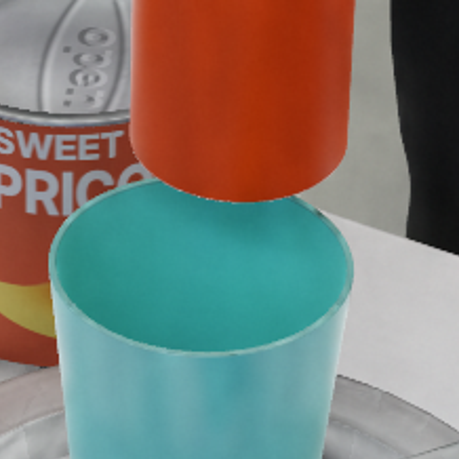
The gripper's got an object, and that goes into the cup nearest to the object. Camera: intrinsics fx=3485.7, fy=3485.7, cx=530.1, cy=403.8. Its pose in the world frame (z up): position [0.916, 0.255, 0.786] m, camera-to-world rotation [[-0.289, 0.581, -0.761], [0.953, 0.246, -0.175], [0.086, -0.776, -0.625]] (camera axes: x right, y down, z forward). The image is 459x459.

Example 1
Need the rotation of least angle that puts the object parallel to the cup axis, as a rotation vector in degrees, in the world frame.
[0, -1, 0]
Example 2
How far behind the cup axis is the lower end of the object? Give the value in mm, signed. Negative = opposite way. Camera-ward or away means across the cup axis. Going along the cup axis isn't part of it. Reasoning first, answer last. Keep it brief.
Bottom at [238, 140], cup at [202, 261]
Gap along the axis ≈ 14.7 mm
Pushed straight in, it lands at [235, 215]
Its miss has a component of 47.7 px away from the viewer
Scale that way ≈ 3.69 px/mm
Offset = 47.7 / 3.69 = 12.9 mm
Answer: 12.9
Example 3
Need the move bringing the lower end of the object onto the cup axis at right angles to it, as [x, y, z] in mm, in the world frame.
[13.9, -0.5, 0.0]
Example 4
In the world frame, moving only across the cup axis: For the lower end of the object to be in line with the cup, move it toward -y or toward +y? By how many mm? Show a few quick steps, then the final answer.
Move to the right ≈ -5.1 mm, along [-0.34, 0.94, 0.00]
Move away from the viewer ≈ -12.9 mm, along [-0.94, -0.34, 0.00]
y: -5.1 × 0.94 + -12.9 × -0.34 = -0.4 mm
Answer: 0.4 mm -y
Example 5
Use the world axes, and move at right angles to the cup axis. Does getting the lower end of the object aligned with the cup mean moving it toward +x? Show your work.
Move to the right ≈ -5.1 mm, along [-0.34, 0.94, 0.00]
Move away from the viewer ≈ -12.9 mm, along [-0.94, -0.34, 0.00]
x: -5.1 × -0.34 + -12.9 × -0.94 = 13.9 mm
Answer: Yes
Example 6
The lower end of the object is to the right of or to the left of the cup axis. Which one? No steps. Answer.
Right
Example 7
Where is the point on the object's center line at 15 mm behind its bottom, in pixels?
[241, 63]
